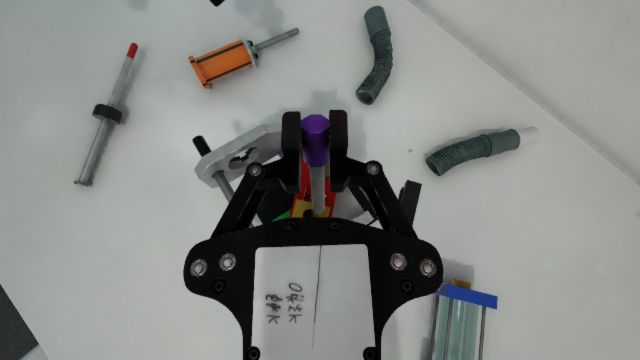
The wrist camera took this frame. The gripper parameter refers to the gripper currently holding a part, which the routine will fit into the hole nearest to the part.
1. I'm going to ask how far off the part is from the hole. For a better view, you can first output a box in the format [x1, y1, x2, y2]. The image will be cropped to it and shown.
[280, 160, 380, 260]
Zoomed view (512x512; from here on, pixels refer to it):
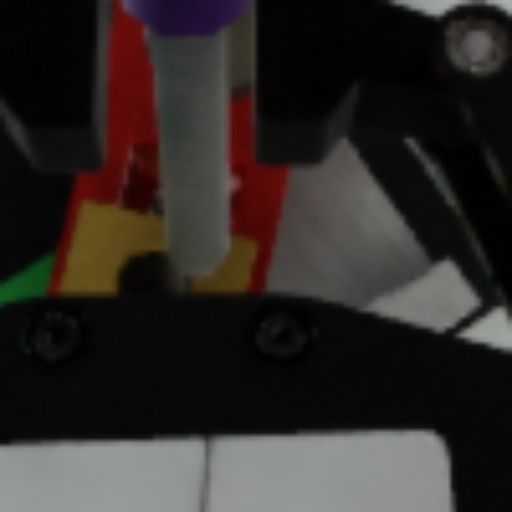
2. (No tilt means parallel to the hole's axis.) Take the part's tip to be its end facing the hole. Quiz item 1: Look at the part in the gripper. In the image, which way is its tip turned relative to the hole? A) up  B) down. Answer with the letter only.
B
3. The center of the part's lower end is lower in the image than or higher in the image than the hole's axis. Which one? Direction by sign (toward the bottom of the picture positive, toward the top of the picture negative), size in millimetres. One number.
-2.5
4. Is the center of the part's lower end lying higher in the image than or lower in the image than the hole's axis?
higher
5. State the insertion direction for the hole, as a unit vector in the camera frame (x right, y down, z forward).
[-0.03, 0.28, 0.96]
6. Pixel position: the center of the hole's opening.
(154, 285)
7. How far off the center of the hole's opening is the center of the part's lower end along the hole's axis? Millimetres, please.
Hard to tell when looking along the axis: about 0 to 19 mm. A look from the side would settle it.
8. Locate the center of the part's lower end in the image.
(197, 262)
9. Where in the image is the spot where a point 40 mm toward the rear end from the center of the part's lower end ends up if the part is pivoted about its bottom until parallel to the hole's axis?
(208, 194)
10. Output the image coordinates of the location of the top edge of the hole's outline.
(154, 252)
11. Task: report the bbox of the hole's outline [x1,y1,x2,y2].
[120, 252, 187, 319]
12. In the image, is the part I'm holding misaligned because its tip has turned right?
Yes
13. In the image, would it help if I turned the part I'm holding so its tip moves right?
No
